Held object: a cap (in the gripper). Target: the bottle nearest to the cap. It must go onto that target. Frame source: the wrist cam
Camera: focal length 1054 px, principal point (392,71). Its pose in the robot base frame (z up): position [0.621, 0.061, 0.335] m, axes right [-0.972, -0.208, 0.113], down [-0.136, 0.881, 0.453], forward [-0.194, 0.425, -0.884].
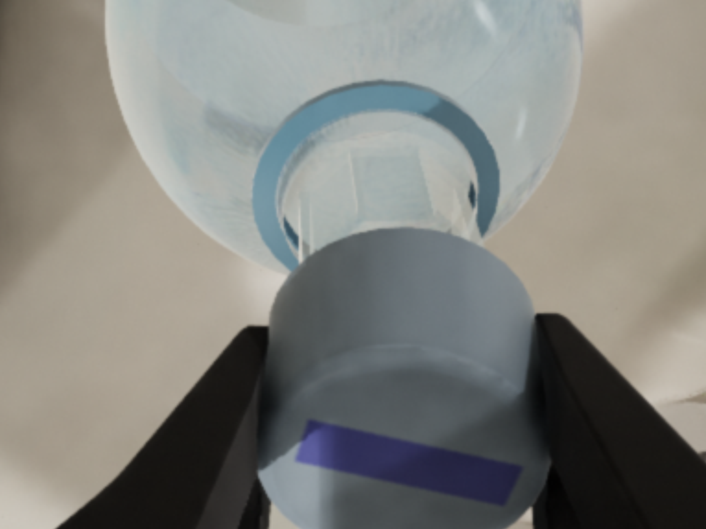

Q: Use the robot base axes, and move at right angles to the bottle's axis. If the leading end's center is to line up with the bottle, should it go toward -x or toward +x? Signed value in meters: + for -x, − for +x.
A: 0.0007
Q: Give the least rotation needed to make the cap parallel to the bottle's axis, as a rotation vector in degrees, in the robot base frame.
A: [2, -7, 0]
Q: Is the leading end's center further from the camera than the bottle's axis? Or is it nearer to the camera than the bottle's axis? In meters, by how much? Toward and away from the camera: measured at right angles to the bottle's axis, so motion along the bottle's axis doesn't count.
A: nearer, 0.0021 m
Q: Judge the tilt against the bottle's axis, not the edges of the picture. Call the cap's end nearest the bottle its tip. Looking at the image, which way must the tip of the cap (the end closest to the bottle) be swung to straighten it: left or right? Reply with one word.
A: left
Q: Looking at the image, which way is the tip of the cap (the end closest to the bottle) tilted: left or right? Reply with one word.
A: right
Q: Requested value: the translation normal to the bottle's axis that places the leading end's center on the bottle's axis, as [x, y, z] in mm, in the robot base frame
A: [-0.7, 1.9, 0.0]
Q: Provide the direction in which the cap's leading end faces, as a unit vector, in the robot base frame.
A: [-0.11, -0.04, -0.99]
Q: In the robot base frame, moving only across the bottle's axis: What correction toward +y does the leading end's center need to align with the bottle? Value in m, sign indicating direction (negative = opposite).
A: 0.0019
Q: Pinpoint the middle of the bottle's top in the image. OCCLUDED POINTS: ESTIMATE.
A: (393,285)
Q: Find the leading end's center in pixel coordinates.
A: (402,336)
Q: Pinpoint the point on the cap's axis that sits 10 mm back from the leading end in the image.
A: (402,406)
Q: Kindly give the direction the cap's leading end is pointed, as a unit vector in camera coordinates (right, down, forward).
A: [0.01, -0.47, 0.88]
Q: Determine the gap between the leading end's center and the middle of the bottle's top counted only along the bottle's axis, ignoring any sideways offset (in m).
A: 0.0110 m
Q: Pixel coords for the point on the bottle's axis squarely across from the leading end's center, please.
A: (405,350)
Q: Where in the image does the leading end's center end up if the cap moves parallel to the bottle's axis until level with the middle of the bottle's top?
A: (391,272)
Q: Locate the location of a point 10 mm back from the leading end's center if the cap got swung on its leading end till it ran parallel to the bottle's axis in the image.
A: (415,405)
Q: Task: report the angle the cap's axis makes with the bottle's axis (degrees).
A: 7.0 degrees
